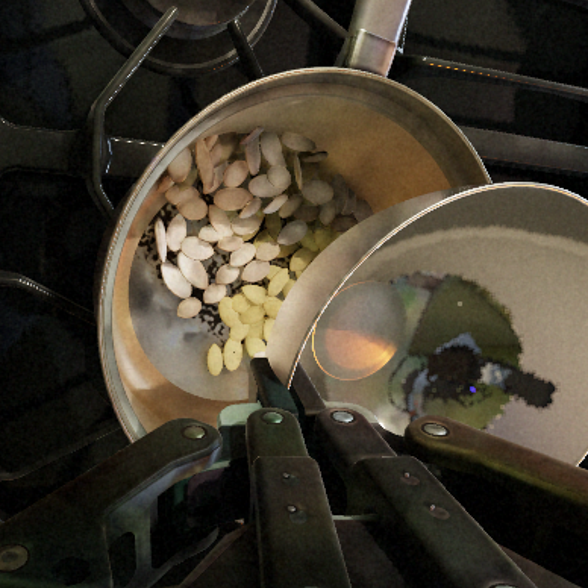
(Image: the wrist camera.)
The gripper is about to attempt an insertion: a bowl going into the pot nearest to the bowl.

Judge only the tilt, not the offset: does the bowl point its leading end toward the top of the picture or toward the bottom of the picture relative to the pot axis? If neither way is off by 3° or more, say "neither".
up
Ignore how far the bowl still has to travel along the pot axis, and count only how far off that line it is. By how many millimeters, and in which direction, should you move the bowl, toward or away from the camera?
11 mm toward the camera
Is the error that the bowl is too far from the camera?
Yes
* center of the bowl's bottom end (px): (359, 331)
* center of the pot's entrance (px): (325, 316)
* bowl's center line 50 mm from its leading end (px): (449, 385)
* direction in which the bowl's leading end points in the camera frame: [-0.27, -0.36, 0.89]
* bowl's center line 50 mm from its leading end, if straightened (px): (456, 363)
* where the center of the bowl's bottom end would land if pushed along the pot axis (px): (345, 327)
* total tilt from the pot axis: 8°
